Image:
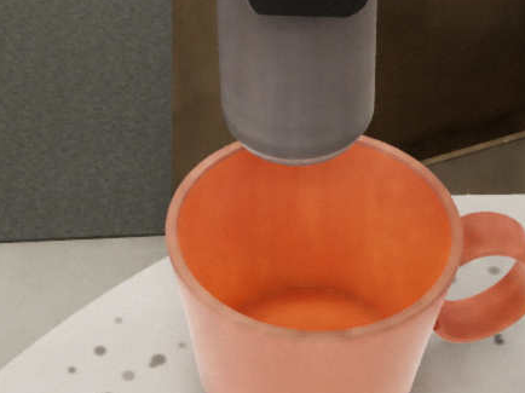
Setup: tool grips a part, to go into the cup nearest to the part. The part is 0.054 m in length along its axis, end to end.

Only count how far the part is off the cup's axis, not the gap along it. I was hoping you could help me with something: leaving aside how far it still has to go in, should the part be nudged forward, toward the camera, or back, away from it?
back
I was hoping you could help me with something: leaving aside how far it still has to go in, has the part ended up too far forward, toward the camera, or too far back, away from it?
forward
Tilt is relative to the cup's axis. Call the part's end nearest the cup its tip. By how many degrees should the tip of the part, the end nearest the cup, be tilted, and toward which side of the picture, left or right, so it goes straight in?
3° to the left
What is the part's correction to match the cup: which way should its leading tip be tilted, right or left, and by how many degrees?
Left, 3 degrees
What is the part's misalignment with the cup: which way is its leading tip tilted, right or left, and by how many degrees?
Right, 3 degrees
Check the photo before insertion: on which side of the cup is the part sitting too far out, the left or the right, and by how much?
The left, 4 mm
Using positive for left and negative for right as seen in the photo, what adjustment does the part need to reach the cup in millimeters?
-4 mm
